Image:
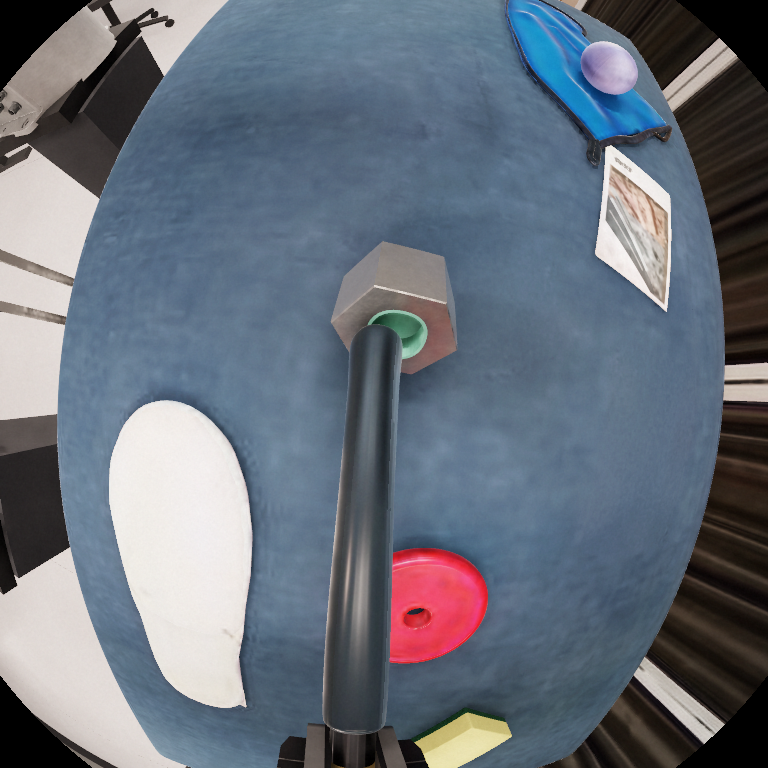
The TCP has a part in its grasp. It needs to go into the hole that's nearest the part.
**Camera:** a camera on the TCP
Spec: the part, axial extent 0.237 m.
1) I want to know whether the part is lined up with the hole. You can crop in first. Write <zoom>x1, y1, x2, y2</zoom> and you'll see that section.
<zoom>230, 260, 550, 580</zoom>
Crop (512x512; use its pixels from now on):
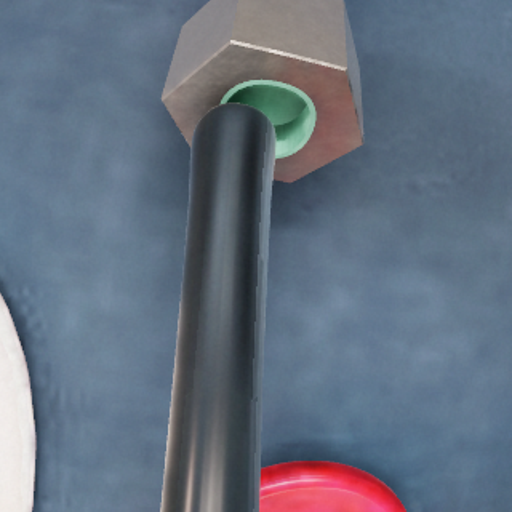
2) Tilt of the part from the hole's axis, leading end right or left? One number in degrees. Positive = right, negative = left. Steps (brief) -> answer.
Leading end at (234, 131)
50 mm back along its center line: (221, 322)
If it were straight, that would be at (207, 323)
The difference has a component of 14.0 px right
At about 5.08 px/mm, that's 14.0 / 5.08 = 2.8 mm
Its tail end leans asin(2.8 / 50) = 3° that way, so its leading end points left
Answer: -3
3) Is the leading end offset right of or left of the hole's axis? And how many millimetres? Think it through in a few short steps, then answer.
Leading end at (234, 131), hole at (265, 122)
Gap along the axis ≈ 3.1 mm
Pushed straight in, it lands at (235, 122)
Its miss has a component of 29.3 px left
Scale that way ≈ 4.0 px/mm
Offset = 29.3 / 4.0 = 7.3 mm
Answer: 7.3 mm left
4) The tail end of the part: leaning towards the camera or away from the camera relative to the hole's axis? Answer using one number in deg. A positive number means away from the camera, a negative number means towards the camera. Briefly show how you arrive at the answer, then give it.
Leading end at (234, 131)
50 mm back along its center line: (221, 322)
If it were straight, that would be at (207, 323)
The difference has a component of 1.7 px towards the camera
At about 1.74 px/mm, that's 1.7 / 1.74 = 1.0 mm
Its tail end leans asin(1.0 / 50) = 1° that way, so its leading end points away from the camera
Answer: -1
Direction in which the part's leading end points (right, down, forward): [0.04, -0.82, 0.57]
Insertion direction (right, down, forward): [0.10, -0.82, 0.56]
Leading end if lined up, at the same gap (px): (264, 131)
